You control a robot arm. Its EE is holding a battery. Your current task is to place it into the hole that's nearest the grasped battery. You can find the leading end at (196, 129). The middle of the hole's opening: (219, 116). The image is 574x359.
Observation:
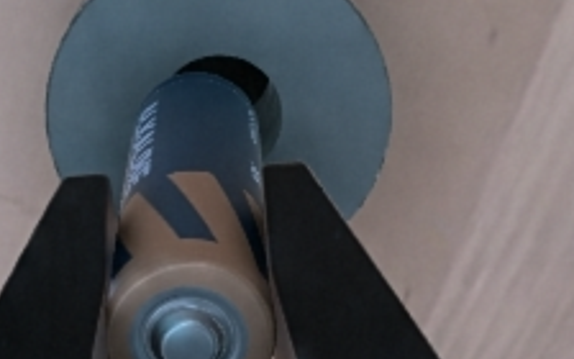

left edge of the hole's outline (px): (156, 117)
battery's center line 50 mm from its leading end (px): (188, 346)

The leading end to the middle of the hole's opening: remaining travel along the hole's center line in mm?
Can't tell exactly from nearly end-on: about 3 to 20 mm. A look from the side would settle it.
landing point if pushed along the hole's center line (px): (196, 115)

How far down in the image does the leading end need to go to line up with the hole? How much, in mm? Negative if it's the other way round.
0.1

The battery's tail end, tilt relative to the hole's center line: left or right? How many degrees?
0°

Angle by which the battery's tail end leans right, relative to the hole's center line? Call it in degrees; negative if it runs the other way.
0

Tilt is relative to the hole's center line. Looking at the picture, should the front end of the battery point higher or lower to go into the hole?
lower

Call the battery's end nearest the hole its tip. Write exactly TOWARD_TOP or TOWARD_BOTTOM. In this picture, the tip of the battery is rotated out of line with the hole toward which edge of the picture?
TOWARD_TOP

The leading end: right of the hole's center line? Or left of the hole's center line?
left

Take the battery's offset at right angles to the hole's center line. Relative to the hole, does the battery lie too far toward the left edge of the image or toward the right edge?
It lies too far toward the left edge.
